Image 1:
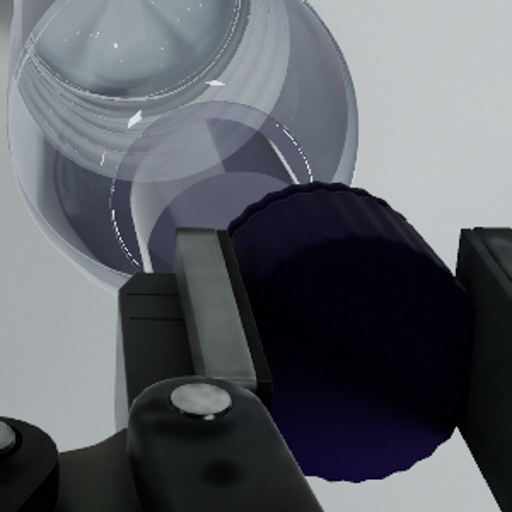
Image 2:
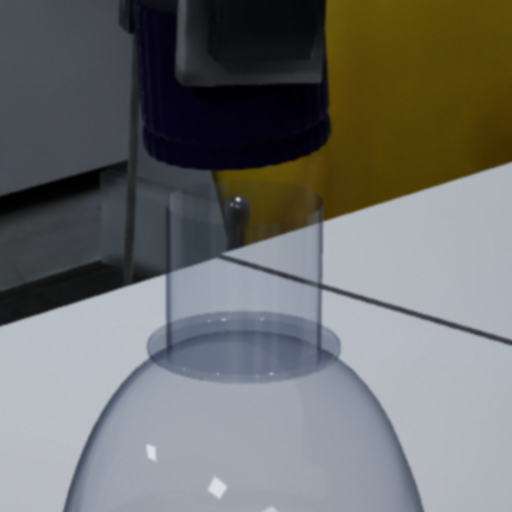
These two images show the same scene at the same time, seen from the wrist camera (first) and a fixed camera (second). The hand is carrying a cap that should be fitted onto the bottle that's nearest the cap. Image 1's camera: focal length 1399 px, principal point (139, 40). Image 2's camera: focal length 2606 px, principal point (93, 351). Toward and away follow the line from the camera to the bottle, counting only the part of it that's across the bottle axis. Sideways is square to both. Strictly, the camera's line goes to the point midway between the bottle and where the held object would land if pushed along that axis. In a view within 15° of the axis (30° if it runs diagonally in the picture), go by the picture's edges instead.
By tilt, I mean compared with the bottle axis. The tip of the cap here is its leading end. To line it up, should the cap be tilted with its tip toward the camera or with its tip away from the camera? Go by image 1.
Tilt it 4° with its tip toward the camera.

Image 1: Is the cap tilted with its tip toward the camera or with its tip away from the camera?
It's tilted 4° with its tip away from the camera.

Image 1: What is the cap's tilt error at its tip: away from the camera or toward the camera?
The tip is off by 4° away from the camera.

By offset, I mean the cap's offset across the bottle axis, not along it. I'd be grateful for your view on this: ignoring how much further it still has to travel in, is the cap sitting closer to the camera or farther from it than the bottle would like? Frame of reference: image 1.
farther

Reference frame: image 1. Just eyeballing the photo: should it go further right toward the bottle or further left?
It should go further left.

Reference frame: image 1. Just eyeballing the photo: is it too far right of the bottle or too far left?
It's too far right.

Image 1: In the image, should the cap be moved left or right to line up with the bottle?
Left
